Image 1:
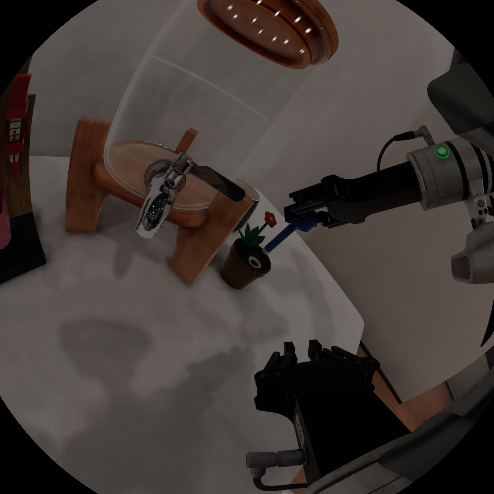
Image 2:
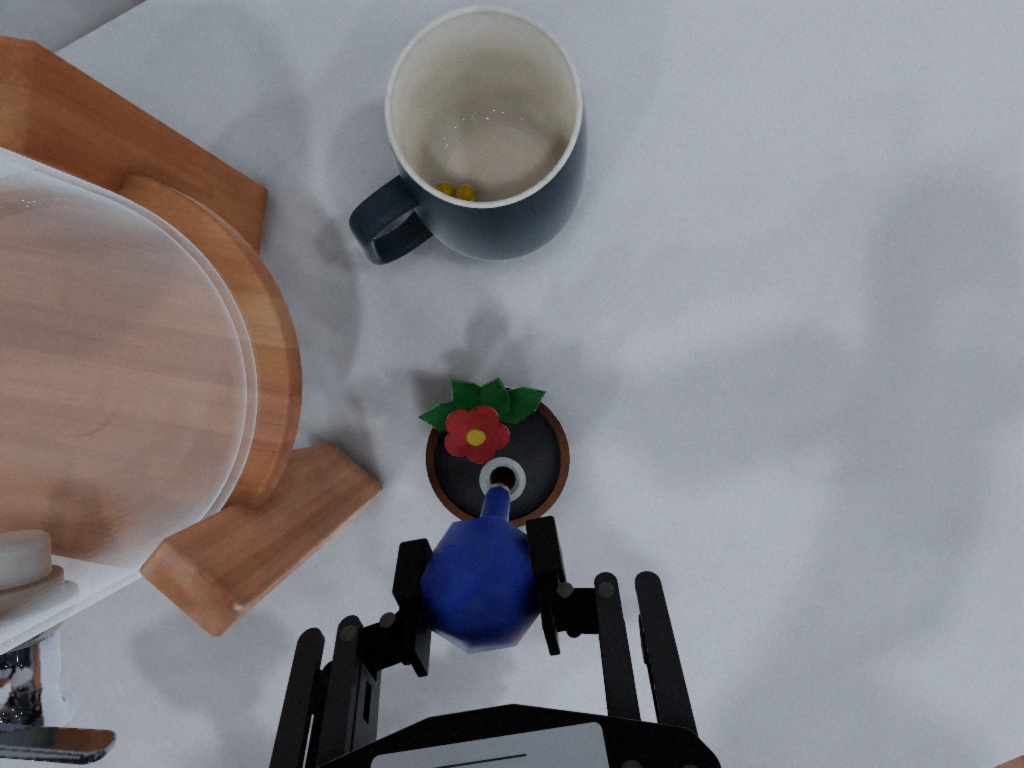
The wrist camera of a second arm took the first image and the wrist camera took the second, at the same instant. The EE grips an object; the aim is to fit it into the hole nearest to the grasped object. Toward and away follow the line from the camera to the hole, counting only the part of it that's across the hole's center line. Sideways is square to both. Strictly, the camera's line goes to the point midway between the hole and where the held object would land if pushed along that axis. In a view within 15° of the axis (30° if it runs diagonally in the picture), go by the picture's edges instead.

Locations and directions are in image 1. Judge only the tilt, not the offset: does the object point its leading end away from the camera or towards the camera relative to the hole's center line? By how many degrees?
4° away

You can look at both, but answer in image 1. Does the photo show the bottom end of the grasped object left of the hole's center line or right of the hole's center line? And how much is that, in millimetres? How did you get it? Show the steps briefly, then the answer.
Leading end at (264, 252), hole at (254, 262)
Gap along the axis ≈ 23.0 mm
Pushed straight in, it lands at (254, 262)
Its miss has a component of 0.1 px left
Scale that way ≈ 0.69 px/mm
Offset = 0.1 / 0.69 = 0.1 mm
So: 0.1 mm left

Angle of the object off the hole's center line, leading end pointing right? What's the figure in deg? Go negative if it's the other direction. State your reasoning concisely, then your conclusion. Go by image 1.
Leading end at (264, 252)
50 mm back along its center line: (289, 229)
If it were straight, that would be at (288, 227)
The difference has a component of 2.7 px right
At about 0.79 px/mm, that's 2.7 / 0.79 = 3.4 mm
Its tail end leans asin(3.4 / 50) = 4° that way, so its leading end points left
So: -4
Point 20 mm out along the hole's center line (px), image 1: (263, 253)
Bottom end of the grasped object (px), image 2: (498, 492)
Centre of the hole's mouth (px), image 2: (502, 480)
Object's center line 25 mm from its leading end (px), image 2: (494, 515)
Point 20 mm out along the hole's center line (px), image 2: (499, 490)
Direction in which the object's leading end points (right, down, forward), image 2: [0.04, -0.14, 0.99]
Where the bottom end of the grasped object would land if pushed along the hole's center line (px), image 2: (502, 480)

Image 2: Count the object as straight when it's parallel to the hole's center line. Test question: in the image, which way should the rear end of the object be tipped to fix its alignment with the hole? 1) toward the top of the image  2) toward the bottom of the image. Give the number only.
1

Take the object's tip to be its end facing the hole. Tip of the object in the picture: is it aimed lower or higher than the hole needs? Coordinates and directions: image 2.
higher
